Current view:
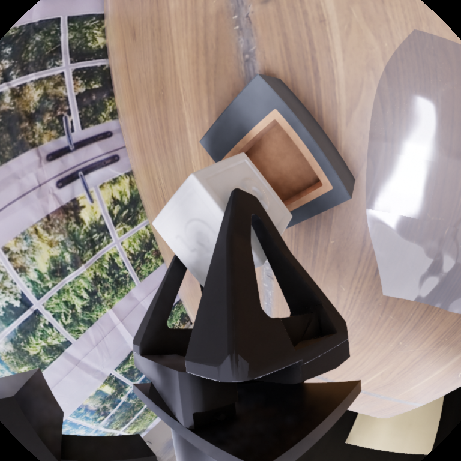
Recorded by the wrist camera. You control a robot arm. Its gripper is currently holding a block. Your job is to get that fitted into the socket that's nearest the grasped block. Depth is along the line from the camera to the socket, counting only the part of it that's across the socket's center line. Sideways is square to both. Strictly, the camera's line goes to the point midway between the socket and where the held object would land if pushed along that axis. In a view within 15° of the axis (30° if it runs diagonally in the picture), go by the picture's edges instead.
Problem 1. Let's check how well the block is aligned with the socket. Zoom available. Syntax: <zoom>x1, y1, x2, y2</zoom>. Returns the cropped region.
<zoom>130, 30, 390, 290</zoom>
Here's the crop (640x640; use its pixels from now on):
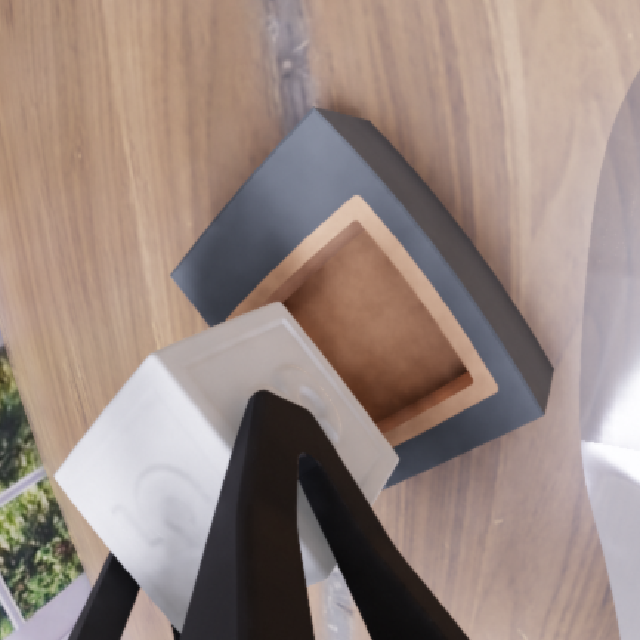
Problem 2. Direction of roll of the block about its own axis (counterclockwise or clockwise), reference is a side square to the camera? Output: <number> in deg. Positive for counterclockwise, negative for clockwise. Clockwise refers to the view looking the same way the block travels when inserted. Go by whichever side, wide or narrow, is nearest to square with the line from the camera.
-3
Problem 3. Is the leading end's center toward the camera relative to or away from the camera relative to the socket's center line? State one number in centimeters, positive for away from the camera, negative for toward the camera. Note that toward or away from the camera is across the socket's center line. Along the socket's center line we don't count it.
1.50
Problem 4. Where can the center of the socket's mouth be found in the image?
[348, 348]
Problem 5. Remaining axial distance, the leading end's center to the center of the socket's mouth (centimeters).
3.13 cm
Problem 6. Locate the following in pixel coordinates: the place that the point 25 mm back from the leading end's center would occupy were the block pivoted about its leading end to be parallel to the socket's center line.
[223, 468]
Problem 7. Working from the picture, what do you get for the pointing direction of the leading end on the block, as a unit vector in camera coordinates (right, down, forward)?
[0.49, -0.48, 0.73]
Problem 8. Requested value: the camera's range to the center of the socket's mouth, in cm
15.8 cm
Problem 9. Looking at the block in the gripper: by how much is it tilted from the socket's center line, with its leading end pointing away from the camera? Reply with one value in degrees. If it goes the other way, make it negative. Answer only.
6
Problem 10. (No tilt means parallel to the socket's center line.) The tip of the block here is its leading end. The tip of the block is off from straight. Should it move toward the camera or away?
toward
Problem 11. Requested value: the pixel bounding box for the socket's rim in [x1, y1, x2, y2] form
[240, 216, 476, 458]
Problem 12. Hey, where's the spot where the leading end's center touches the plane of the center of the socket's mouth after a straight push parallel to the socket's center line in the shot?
[327, 386]
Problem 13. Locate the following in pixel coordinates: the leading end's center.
[277, 425]
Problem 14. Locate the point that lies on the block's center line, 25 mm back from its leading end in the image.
[230, 465]
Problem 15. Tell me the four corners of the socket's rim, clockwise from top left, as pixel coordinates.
[240, 324], [356, 216], [476, 383], [338, 458]
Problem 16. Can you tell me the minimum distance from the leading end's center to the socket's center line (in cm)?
1.61
